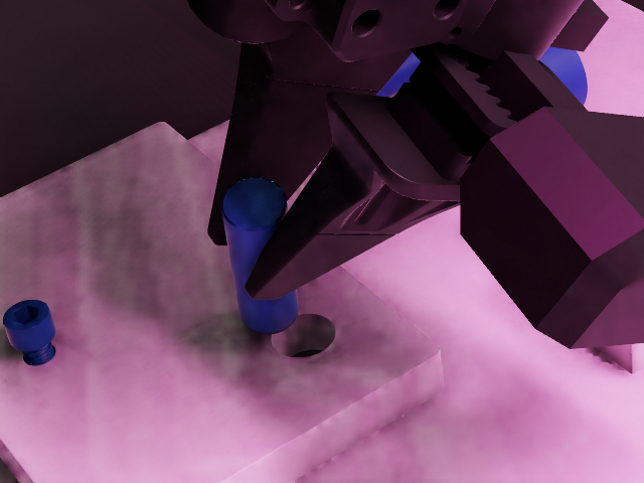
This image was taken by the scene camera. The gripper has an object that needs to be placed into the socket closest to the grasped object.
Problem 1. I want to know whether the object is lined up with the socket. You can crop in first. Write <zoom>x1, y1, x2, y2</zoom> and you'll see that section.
<zoom>80, 30, 440, 390</zoom>
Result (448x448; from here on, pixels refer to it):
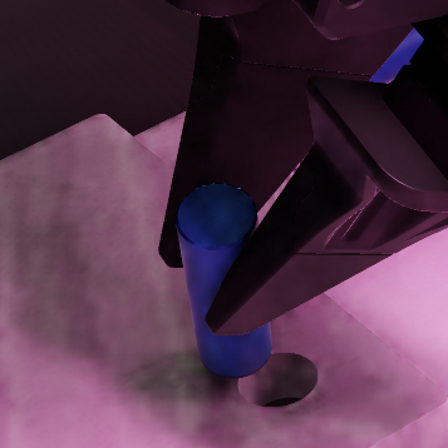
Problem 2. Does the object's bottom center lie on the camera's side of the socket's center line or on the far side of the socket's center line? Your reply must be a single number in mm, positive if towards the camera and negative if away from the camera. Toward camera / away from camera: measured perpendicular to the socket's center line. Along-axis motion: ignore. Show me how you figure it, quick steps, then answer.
Bottom at (235, 347), socket at (277, 379)
Gap along the axis ≈ 6.4 mm
Pushed straight in, it lands at (239, 369)
Its miss has a component of 16.6 px away from the camera
Scale that way ≈ 3.05 px/mm
Offset = 16.6 / 3.05 = 5.4 mm
Answer: -5.4
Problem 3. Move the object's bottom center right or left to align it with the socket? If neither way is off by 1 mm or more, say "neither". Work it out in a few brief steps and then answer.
Bottom at (235, 347), socket at (277, 379)
Gap along the axis ≈ 6.4 mm
Pushed straight in, it lands at (239, 369)
Its miss has a component of 35.4 px left
Scale that way ≈ 4.62 px/mm
Offset = 35.4 / 4.62 = 7.7 mm
Answer: Right
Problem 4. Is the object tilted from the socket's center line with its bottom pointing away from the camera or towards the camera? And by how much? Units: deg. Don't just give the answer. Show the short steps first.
If it were straight, the object would be seen about 50° from end-on
It's seen about 32° from end-on
Its top leans 50 - 32 = 18° towards the camera, so its bottom points away from the camera
Answer: Away, 18°
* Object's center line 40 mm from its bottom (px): (220, 242)
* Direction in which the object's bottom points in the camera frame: [0.05, 0.56, 0.83]
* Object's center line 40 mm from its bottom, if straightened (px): (204, 201)
